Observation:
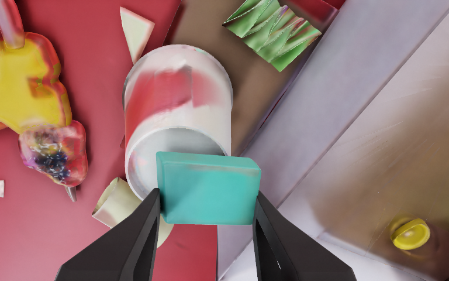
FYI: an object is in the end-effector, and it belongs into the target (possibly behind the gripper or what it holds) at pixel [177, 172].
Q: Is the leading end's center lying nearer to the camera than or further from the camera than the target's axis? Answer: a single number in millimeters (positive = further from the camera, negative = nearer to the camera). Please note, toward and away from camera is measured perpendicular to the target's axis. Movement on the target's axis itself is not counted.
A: 3.9
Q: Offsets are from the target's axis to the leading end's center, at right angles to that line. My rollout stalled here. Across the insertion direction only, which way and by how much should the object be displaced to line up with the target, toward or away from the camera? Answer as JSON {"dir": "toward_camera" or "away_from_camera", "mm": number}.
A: {"dir": "toward_camera", "mm": 3.9}
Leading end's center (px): (204, 184)
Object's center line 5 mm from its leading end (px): (204, 191)
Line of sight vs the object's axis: 40.3°
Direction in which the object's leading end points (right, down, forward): [-0.05, -0.55, 0.83]
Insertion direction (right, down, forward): [-0.04, -0.51, 0.86]
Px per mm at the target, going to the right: 2.0
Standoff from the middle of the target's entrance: 3.8 mm
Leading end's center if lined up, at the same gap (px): (177, 176)
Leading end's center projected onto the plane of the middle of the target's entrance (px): (204, 179)
